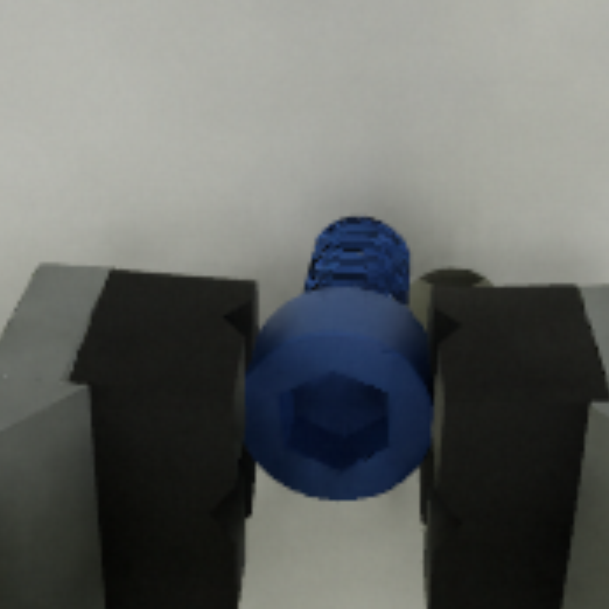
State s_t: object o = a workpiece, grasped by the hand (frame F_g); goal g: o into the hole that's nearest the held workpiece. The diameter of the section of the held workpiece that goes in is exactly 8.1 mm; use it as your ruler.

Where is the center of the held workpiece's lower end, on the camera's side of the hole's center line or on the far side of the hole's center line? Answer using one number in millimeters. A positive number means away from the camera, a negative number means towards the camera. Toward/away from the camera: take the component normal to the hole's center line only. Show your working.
Leading end at (361, 259), hole at (451, 315)
Gap along the axis ≈ 1.5 mm
Pushed straight in, it lands at (363, 251)
Its miss has a component of 57.3 px towards the camera
Scale that way ≈ 10.32 px/mm
Offset = 57.3 / 10.32 = 5.6 mm
Answer: -5.6
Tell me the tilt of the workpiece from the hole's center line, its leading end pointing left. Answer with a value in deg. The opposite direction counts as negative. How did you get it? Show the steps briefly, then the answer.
Leading end at (361, 259)
20 mm back along its center line: (344, 366)
If it were straight, that would be at (341, 383)
The difference has a component of 2.3 px right
At about 14.59 px/mm, that's 2.3 / 14.59 = 0.2 mm
Its tail end leans asin(0.2 / 20) = 1° that way, so its leading end points left
Answer: 1
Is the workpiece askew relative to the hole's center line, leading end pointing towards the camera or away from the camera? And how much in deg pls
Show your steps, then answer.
If it were straight, the workpiece would be seen about 27° from end-on
It's seen about 22° from end-on
Its tail end leans 27 - 22 = 5° towards the camera, so its leading end points away from the camera
Answer: Away, 5°
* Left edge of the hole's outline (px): (398, 311)
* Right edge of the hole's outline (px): (505, 319)
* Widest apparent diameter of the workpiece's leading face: 99 px
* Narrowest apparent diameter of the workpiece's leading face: 88 px
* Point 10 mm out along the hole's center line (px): (450, 375)
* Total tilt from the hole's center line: 4°
